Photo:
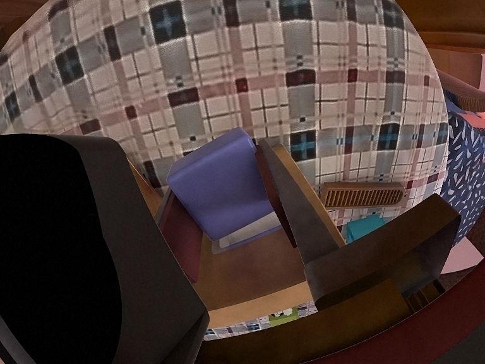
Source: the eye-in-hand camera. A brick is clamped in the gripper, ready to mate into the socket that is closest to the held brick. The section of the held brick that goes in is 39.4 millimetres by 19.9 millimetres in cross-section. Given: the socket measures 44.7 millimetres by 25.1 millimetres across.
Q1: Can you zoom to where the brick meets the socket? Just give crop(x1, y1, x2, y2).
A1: crop(140, 140, 300, 300)
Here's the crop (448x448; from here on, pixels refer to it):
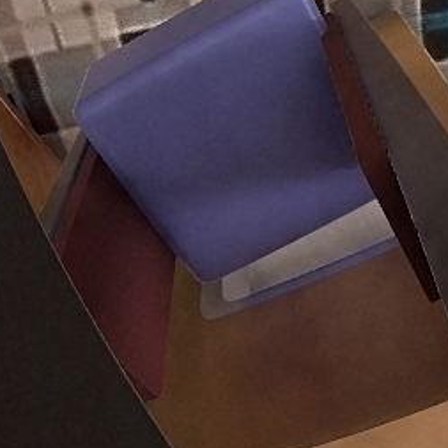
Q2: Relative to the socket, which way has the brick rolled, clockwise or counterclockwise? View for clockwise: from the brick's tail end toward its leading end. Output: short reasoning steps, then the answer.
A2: Across its leading end, its midline runs from (200,258) to (386,161)
Matched to the socket, that would run from (200,249) to (390,168)
So it's rolled about 7° counterclockwise
=> Counterclockwise
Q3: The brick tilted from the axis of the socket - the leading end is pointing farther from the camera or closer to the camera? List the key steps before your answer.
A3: Leading end at (292,211)
30 mm back along its center line: (210,78)
If it were straight, that would be at (209,81)
The difference has a component of 2.3 px farther from the camera
At about 2.35 px/mm, that's 2.3 / 2.35 = 1.0 mm
Its tail end leans asin(1.0 / 30) = 2° that way, so its leading end points closer to the camera
=> Closer
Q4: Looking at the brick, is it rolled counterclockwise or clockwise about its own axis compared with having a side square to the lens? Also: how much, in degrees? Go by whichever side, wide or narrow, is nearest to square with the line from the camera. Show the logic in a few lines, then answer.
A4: Across its leading end, its midline runs from (200,258) to (386,161)
Square to the camera, that would run from (202,266) to (381,155)
So it's rolled about 7° clockwise
=> Clockwise, 7°
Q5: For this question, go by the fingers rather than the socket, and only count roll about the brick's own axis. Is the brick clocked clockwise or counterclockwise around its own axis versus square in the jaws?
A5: Counterclockwise
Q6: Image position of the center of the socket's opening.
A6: (327,214)
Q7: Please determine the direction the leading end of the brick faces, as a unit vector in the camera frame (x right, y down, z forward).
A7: [0.44, 0.78, 0.45]
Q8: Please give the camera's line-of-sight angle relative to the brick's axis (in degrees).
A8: 55°
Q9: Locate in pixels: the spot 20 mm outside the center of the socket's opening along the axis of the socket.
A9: (279,133)
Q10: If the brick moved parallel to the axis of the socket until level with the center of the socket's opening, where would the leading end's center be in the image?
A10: (302,227)
